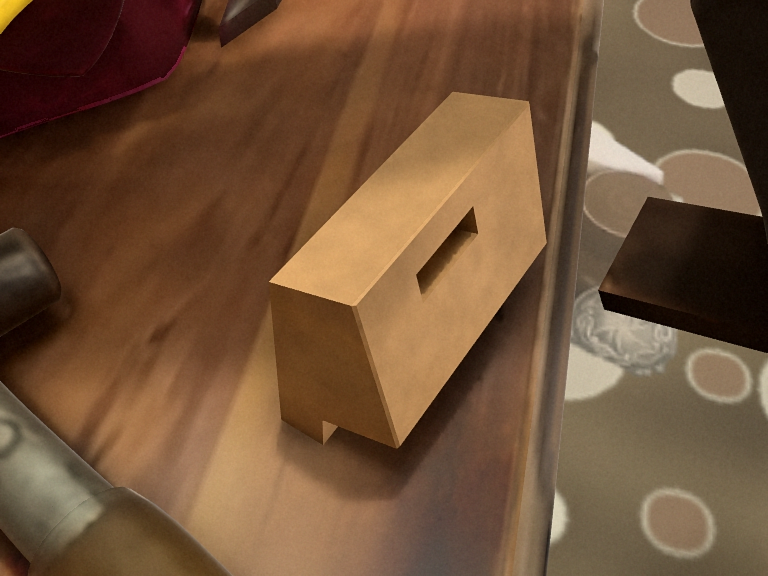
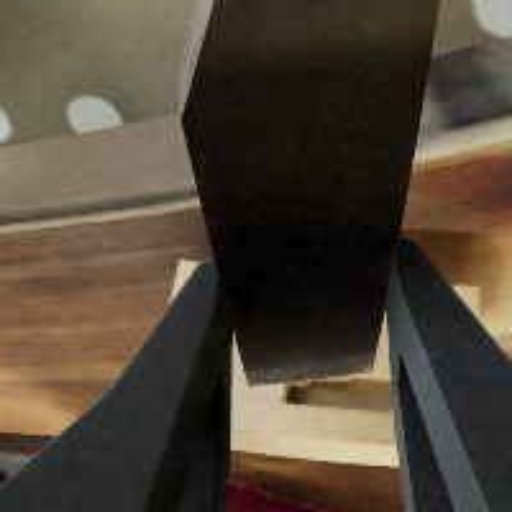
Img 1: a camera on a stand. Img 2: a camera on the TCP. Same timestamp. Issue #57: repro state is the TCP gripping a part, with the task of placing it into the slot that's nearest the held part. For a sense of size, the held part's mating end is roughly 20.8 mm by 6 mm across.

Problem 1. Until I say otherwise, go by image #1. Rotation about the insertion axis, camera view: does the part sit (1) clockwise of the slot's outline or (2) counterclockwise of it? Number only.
2
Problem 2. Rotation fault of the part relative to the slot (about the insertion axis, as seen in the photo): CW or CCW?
CCW
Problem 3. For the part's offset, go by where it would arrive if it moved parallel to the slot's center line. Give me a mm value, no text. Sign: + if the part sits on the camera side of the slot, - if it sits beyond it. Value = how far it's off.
1.0
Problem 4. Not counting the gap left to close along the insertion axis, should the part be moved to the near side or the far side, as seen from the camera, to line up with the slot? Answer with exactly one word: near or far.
far
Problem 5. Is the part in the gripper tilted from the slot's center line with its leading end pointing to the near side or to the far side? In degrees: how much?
far side, 1°
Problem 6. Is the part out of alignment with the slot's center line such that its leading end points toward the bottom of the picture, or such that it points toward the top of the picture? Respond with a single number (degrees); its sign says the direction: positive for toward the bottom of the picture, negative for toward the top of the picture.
-1
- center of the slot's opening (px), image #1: (448, 253)
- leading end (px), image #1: (624, 252)
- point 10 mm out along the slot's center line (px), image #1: (494, 264)
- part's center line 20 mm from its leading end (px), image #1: (742, 278)
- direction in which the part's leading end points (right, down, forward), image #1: [-0.80, -0.23, 0.55]
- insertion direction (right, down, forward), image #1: [-0.82, -0.22, 0.53]
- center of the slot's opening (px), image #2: (337, 392)
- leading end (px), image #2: (308, 364)
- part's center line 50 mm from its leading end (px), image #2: (306, 230)
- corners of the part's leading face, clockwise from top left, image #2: (244, 355), (366, 340), (372, 372), (248, 387)
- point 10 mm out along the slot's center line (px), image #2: (337, 377)
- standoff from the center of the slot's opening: 34.2 mm
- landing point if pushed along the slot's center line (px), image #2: (313, 416)
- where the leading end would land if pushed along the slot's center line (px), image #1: (454, 216)
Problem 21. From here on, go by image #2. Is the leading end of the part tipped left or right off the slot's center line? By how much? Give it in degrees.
left, 1°
